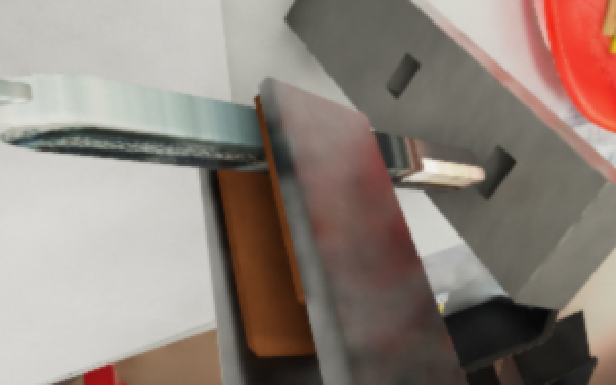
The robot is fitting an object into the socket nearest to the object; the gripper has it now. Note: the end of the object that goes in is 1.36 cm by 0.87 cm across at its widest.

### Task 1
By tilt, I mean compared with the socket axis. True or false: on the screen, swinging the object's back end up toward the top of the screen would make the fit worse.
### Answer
False

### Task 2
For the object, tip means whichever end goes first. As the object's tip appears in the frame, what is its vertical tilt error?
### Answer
Tip tilted up

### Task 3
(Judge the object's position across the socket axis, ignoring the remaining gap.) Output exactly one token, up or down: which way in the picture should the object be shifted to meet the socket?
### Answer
up

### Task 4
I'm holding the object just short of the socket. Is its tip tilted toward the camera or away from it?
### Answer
Away from the camera.

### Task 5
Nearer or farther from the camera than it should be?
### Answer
farther

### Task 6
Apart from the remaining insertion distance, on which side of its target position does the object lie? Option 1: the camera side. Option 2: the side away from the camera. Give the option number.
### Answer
2

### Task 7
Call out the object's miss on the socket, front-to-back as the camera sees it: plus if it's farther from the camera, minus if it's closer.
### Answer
+8 mm

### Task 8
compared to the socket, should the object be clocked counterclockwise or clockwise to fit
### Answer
counterclockwise

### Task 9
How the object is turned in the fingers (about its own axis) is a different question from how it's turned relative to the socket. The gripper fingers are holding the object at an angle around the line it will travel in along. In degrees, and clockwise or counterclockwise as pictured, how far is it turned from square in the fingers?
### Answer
15 degrees, clockwise
